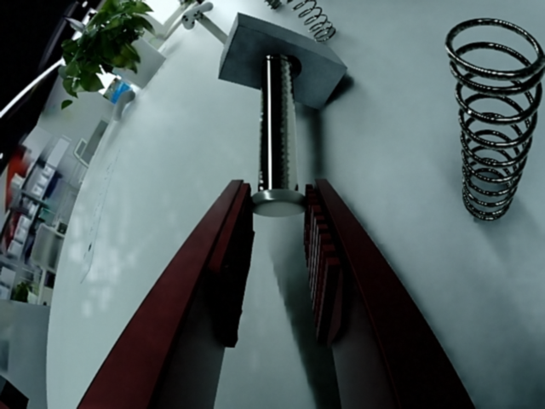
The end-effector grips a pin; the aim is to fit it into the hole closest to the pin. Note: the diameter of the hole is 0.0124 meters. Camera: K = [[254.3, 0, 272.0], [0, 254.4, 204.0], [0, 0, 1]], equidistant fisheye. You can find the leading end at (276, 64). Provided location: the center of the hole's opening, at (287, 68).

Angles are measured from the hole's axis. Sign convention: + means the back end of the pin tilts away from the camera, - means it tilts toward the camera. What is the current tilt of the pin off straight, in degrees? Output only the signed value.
+14
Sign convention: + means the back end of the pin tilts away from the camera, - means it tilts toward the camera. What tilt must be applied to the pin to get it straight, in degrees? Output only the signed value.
-14
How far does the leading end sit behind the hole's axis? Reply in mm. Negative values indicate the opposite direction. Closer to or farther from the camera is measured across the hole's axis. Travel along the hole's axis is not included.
-4
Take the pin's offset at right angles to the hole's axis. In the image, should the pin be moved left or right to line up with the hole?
Right
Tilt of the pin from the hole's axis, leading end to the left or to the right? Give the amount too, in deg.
right, 12 degrees
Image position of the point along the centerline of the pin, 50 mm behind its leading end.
(278, 179)
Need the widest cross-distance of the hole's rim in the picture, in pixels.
30 px
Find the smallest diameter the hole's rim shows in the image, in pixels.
26 px
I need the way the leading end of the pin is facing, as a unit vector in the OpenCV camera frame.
[0.00, -0.95, 0.30]
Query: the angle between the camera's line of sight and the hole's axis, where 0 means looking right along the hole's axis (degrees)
26 degrees
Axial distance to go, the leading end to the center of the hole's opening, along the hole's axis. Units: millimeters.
3 mm
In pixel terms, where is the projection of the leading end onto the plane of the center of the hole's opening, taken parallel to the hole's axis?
(276, 62)
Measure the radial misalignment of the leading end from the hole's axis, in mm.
6 mm
